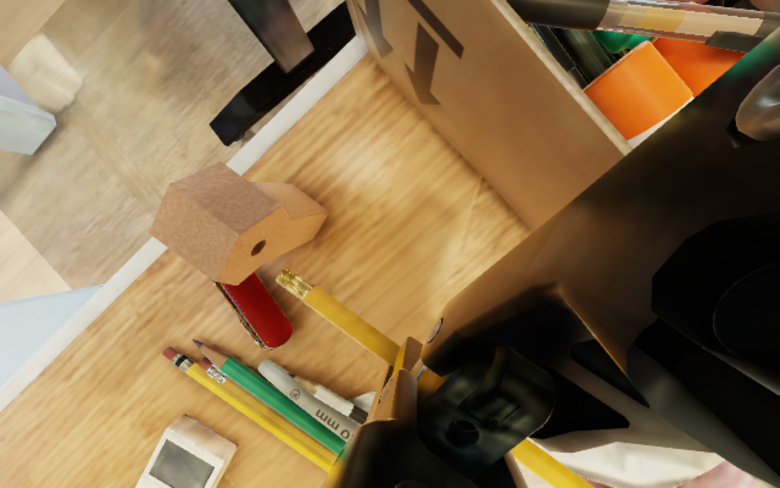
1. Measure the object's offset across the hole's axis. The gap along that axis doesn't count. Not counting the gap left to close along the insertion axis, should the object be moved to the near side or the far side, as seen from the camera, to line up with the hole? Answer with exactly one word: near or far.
far

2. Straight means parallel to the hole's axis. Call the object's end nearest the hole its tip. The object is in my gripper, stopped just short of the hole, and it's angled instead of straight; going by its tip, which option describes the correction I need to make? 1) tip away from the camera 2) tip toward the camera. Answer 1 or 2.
2

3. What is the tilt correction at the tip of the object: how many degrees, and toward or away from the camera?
8° toward the camera

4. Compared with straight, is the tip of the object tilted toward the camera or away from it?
The tip is tilted 8° away from the camera.

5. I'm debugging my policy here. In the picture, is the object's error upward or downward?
Downward
